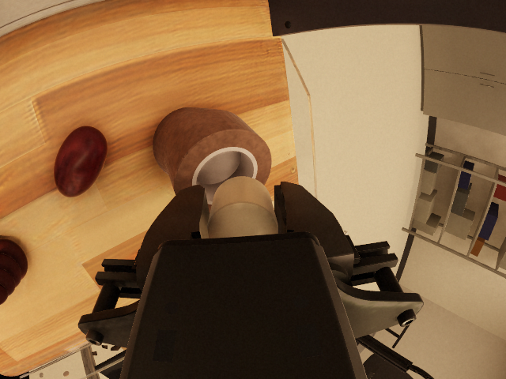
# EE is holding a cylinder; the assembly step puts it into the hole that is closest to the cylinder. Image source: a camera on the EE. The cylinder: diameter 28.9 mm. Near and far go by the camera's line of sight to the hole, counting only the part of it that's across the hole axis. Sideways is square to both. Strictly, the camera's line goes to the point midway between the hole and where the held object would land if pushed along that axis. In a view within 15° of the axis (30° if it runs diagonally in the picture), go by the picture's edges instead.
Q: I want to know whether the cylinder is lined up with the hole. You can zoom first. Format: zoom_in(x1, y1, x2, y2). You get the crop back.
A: zoom_in(160, 90, 330, 260)
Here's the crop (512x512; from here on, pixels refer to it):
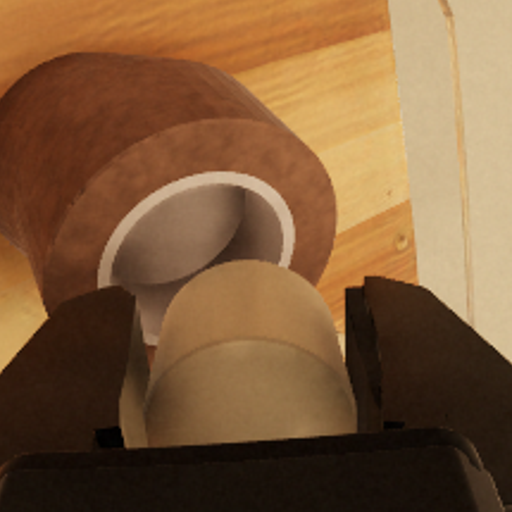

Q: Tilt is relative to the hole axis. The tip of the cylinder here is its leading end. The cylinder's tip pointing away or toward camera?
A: away

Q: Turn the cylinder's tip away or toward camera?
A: toward

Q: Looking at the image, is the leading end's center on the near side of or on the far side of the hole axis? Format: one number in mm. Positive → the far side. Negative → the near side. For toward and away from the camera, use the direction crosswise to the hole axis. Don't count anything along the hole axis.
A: 1

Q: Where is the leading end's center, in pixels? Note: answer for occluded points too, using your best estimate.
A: (248, 340)

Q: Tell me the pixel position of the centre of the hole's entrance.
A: (199, 265)

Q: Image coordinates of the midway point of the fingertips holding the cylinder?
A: (247, 346)

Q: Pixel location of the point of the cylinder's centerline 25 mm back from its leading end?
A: (249, 418)

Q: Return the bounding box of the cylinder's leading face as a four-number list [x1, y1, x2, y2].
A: [161, 258, 334, 415]

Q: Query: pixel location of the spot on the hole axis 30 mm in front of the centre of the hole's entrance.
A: (270, 373)

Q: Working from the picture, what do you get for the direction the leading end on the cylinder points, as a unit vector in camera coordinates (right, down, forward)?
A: [-0.05, -0.38, 0.93]

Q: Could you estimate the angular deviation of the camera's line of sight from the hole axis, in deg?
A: 42°

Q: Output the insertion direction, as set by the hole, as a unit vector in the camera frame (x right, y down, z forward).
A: [-0.44, -0.60, 0.67]

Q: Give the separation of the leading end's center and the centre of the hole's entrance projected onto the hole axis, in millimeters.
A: 21 mm

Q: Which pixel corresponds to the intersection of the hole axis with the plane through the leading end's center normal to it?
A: (247, 338)

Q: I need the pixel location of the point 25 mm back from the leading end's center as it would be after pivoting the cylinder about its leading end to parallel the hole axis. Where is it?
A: (319, 449)

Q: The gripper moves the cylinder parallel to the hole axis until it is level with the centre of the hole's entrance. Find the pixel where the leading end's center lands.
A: (200, 267)
